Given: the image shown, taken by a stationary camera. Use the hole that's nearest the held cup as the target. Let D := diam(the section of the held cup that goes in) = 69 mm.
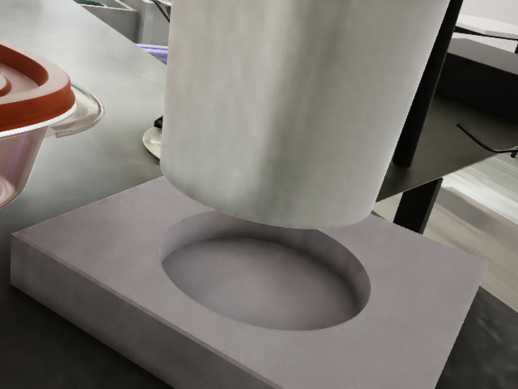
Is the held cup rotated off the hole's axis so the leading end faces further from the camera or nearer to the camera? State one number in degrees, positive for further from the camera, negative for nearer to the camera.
-4

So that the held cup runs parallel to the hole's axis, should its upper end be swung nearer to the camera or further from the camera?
Nearer

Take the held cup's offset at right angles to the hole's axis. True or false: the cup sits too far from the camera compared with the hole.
False

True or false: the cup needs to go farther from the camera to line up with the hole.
True

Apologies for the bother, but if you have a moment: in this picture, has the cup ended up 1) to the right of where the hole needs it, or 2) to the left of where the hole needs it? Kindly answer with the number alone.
2

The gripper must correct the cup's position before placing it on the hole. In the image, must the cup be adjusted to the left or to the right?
To the right

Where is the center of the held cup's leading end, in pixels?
[266, 183]

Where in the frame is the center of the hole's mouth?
[266, 260]

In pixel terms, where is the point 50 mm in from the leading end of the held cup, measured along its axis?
[301, 21]

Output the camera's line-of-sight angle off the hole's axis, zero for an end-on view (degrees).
59°

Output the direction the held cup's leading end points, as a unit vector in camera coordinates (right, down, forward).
[-0.20, 0.92, 0.35]

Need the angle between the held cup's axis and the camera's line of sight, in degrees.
71°

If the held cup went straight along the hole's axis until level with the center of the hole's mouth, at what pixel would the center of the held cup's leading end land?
[247, 266]

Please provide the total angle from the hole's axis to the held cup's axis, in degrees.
4°
